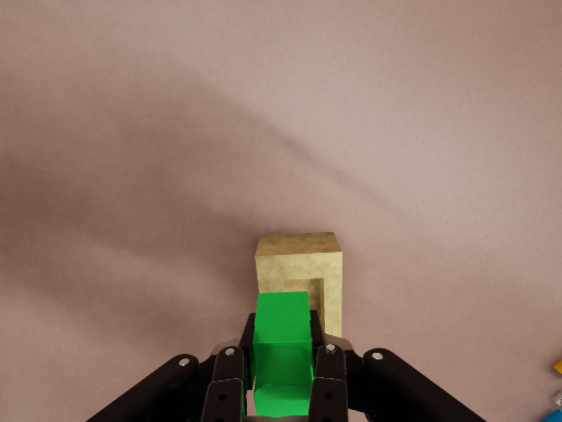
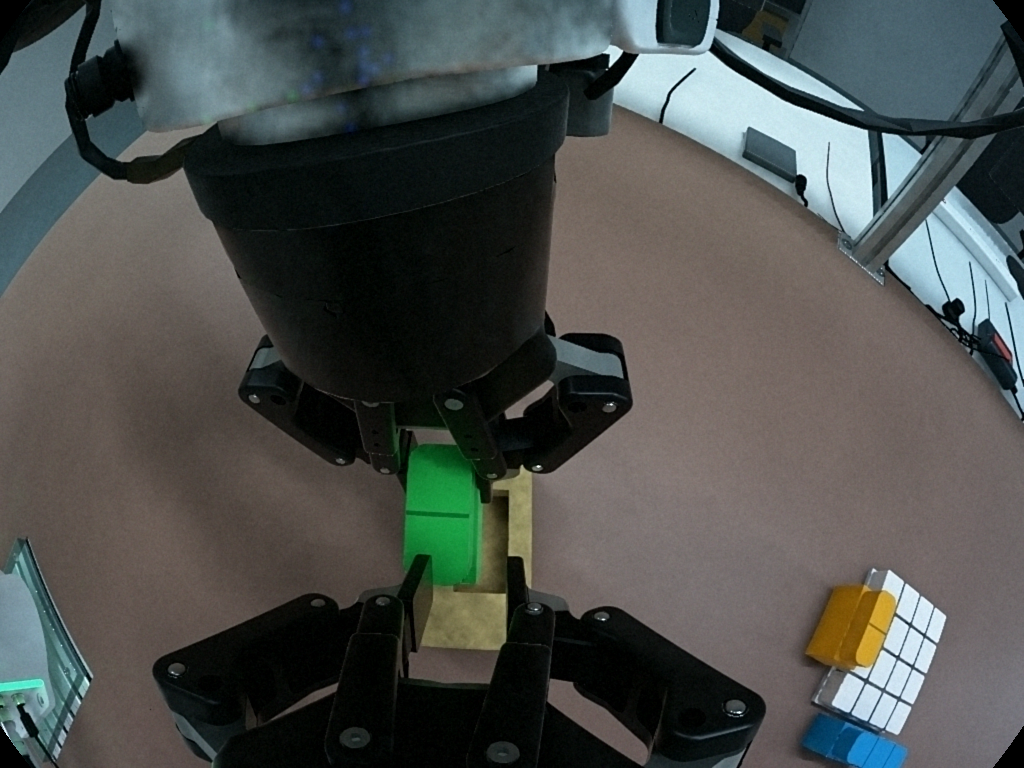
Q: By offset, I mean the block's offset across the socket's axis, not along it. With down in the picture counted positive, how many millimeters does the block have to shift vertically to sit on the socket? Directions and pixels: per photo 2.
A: 12.8 mm

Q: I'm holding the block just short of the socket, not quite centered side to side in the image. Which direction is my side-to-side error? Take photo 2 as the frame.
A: Leftward.

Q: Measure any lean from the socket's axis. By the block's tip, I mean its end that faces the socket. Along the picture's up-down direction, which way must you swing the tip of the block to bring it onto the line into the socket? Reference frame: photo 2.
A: Downward
